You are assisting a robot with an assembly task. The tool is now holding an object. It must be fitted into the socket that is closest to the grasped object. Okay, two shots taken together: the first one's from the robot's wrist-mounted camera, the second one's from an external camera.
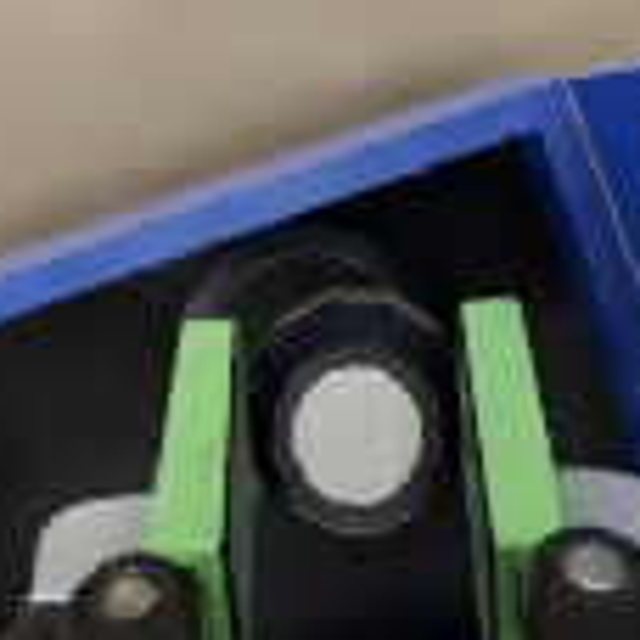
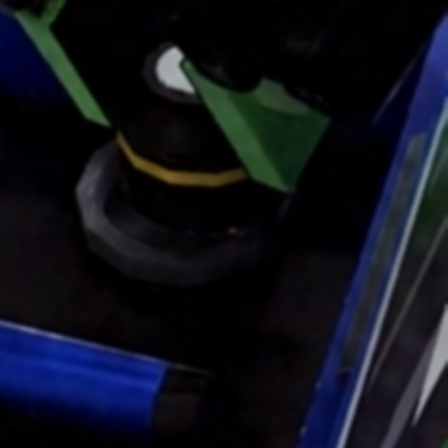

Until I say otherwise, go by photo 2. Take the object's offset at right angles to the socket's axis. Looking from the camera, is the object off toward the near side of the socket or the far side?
Near side
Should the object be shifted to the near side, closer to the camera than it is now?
No
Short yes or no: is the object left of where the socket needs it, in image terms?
No
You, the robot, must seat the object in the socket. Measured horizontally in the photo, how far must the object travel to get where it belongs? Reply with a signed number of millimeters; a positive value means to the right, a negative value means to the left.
-3.6 mm
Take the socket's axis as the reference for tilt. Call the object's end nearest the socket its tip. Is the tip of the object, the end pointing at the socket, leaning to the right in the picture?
No
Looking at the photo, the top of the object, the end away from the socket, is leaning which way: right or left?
right
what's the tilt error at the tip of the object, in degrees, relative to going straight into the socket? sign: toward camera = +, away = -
+4°
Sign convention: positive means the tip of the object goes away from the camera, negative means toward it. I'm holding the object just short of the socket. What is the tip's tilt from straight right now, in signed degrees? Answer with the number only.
-4
